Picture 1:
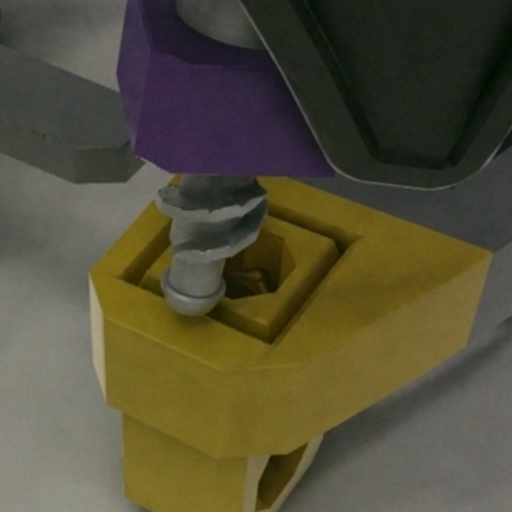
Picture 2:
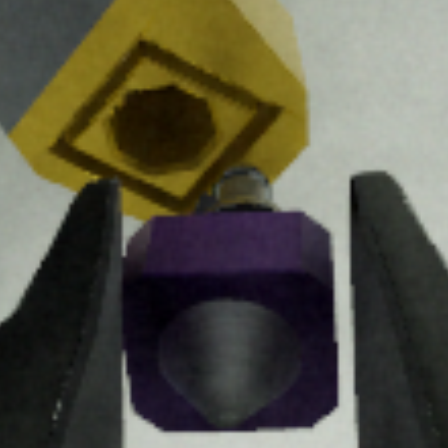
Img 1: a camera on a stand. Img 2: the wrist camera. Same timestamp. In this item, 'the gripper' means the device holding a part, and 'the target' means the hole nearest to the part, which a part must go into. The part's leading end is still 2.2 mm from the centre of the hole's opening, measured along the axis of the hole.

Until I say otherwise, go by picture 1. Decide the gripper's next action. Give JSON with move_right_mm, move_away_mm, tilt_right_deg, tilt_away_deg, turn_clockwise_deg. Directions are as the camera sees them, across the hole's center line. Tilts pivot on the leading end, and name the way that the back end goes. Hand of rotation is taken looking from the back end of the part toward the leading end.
{"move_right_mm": 5.3, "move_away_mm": 9.9, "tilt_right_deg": -8, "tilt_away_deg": -8, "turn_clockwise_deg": 0}
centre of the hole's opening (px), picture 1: (239, 255)
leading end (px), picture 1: (188, 302)
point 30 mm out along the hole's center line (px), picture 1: (257, 32)
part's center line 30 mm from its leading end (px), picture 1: (245, 54)
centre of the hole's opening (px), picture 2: (162, 131)
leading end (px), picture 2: (242, 180)
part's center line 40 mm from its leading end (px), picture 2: (227, 392)
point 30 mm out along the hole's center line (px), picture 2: (175, 311)
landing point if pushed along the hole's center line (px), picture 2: (241, 169)
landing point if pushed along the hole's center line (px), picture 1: (188, 315)
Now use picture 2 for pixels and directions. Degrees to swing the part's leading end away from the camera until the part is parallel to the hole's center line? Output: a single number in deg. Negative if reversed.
-10
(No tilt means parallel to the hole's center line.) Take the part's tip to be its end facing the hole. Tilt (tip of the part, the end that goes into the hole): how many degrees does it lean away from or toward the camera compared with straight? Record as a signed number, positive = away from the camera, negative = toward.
10°
